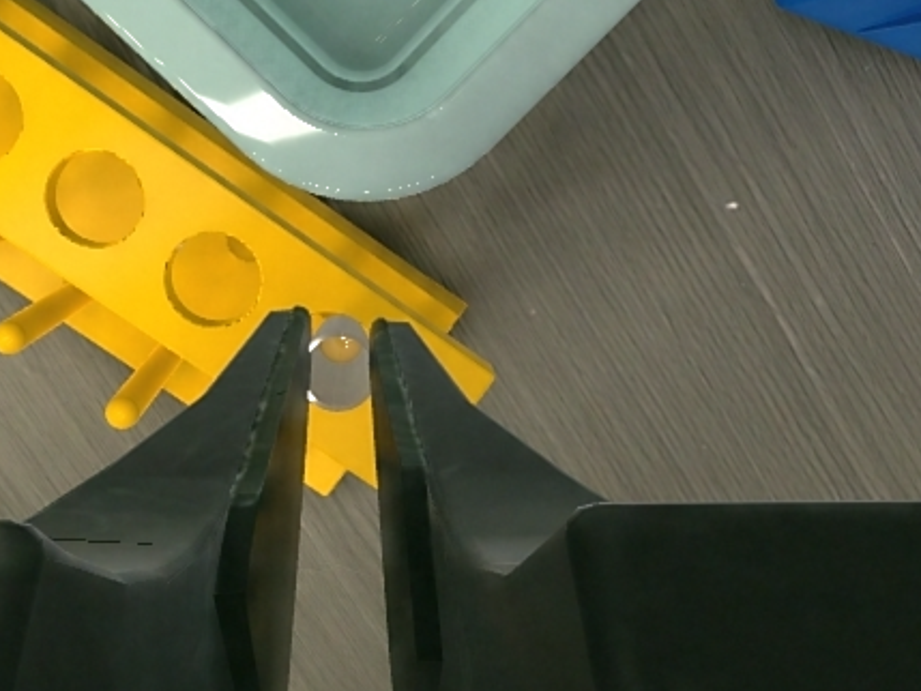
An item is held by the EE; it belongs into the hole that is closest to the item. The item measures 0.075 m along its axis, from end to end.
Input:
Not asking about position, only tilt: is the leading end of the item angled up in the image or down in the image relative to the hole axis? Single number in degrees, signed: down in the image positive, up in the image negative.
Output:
10

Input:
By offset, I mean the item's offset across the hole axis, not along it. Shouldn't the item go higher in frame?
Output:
No

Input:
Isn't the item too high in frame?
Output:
Yes
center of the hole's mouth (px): (328, 358)
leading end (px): (341, 339)
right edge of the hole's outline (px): (375, 358)
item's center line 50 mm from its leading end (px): (339, 357)
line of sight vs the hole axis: 14°
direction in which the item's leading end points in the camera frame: [-0.05, 0.04, 1.00]

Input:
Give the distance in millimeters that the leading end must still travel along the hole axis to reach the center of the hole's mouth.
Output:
Can't tell exactly when looking along the axis: about 0 to 19 mm. A side view would settle it.
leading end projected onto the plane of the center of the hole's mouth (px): (341, 336)
